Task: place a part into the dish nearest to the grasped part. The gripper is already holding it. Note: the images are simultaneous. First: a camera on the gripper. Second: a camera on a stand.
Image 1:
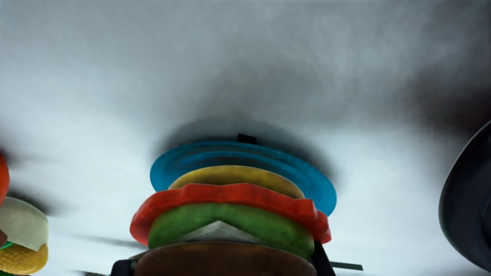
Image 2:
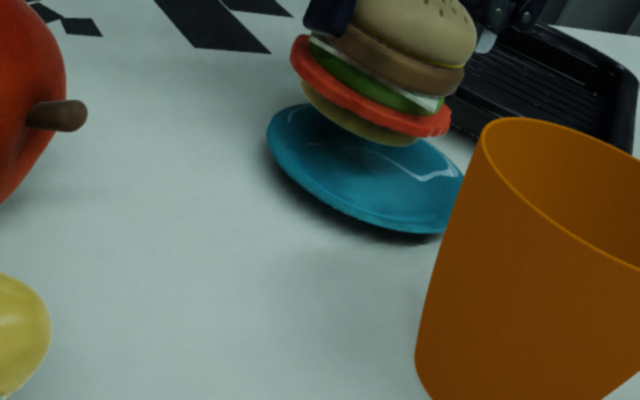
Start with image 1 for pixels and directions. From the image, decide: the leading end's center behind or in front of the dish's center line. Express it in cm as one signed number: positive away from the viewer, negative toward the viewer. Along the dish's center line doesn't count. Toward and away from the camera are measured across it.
-2.3

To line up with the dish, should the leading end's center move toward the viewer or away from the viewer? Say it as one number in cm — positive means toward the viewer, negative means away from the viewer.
-2.3
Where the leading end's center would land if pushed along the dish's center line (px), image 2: (348, 132)
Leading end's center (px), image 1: (235, 198)
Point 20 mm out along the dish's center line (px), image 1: (234, 235)
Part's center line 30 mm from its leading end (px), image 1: (231, 270)
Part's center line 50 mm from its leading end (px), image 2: (408, 13)
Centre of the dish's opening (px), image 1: (240, 198)
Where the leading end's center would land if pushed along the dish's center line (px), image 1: (239, 177)
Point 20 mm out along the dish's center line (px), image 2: (390, 122)
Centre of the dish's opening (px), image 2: (373, 160)
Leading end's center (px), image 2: (356, 112)
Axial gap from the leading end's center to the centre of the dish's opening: 1.1 cm
